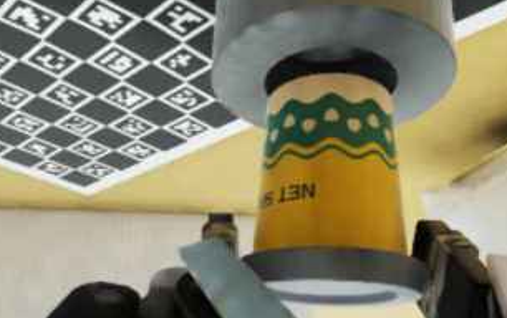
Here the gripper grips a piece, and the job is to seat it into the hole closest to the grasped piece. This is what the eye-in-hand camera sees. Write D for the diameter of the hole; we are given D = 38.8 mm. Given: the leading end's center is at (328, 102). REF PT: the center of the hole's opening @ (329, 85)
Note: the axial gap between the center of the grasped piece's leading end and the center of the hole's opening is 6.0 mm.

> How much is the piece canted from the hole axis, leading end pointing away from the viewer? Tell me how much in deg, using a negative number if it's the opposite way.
-4

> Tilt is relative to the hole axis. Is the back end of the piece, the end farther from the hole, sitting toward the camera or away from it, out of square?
Away from it

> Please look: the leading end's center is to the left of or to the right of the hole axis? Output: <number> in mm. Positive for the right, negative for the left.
-0.4

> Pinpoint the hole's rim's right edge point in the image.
(397, 82)

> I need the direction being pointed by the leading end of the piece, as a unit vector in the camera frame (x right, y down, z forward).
[0.05, -0.96, 0.29]

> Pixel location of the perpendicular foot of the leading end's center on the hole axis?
(329, 103)

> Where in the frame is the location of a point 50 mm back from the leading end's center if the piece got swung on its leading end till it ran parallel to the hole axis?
(329, 269)

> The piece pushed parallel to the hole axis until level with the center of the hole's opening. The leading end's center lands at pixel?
(328, 84)

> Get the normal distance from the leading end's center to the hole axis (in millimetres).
0.5 mm
